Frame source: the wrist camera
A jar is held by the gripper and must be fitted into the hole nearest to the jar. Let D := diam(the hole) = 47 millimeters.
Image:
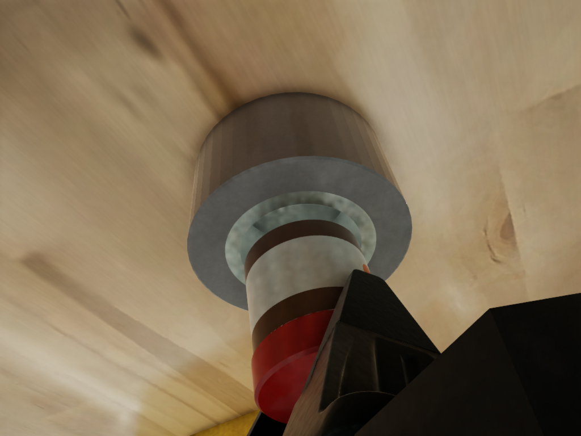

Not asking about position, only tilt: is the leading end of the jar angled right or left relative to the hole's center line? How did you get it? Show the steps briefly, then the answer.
Leading end at [302, 260]
30 mm back along its center line: [318, 326]
If it were straight, that would be at [312, 328]
The difference has a component of 6.1 px right
At about 3.06 px/mm, that's 6.1 / 3.06 = 2.0 mm
Its rear end leans asin(2.0 / 30) = 4° that way, so its leading end points left
Answer: Left
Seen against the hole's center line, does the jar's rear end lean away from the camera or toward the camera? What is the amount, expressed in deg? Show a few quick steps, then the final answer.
If it were straight, the jar would be seen about 48° from end-on
It's seen about 48° from end-on
Its rear end leans 48 - 48 = 0°
Answer: 0°
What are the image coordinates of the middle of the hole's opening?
[301, 250]
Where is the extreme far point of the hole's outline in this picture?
[307, 288]
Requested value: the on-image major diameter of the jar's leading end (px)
114 px
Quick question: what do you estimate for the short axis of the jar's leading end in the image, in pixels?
78 px
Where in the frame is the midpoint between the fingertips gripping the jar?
[322, 321]
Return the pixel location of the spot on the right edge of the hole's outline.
[361, 241]
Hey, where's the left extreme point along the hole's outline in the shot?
[241, 259]
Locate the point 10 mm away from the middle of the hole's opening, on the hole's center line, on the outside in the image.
[304, 269]
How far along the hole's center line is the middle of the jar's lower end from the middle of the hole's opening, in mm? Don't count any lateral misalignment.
5.5 mm
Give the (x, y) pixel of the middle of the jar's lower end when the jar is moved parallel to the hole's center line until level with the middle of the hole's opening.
[300, 249]
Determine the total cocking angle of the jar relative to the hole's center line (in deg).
4°
